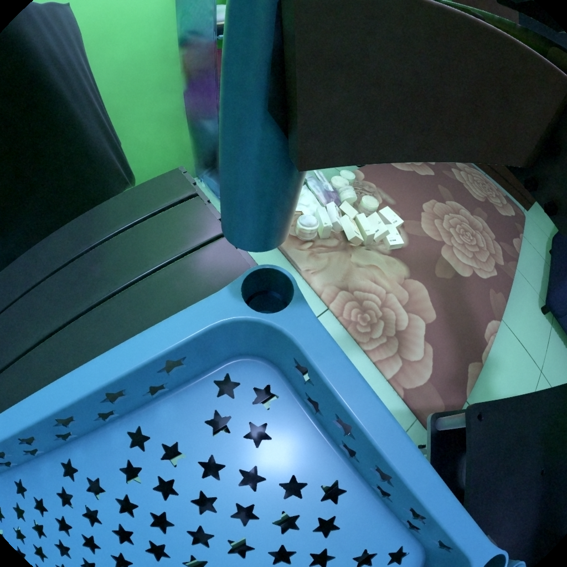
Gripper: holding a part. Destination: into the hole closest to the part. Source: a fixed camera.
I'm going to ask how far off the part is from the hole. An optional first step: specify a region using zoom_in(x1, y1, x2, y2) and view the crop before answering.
zoom_in(100, 100, 410, 410)
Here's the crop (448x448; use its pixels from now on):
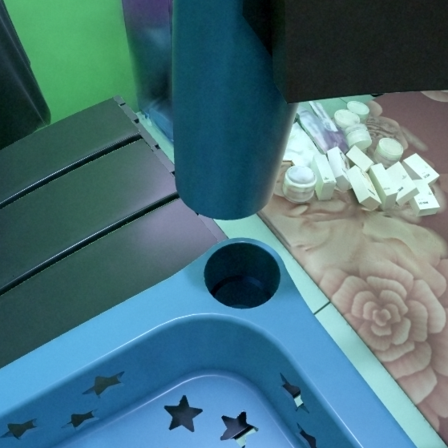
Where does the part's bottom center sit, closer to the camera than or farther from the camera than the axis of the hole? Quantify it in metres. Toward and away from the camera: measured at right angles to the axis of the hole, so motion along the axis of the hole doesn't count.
Closer, 0.0016 m
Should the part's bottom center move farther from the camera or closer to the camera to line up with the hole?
Farther
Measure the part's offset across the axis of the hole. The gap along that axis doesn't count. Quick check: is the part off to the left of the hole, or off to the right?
It's off to the left.
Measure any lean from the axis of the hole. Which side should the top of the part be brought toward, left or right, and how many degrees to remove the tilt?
Left, 4°
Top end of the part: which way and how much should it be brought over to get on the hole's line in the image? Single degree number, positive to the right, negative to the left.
-4°
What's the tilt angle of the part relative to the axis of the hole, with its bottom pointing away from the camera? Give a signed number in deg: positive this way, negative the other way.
-1
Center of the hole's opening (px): [242, 273]
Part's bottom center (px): [224, 186]
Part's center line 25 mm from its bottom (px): [240, 60]
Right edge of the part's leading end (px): [272, 190]
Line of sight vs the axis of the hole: 30°
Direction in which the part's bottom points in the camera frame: [-0.16, 0.54, 0.83]
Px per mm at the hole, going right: 3.9
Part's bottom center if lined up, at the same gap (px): [249, 180]
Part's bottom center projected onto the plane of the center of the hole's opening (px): [224, 278]
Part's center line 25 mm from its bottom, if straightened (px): [226, 60]
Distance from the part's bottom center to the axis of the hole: 0.0047 m
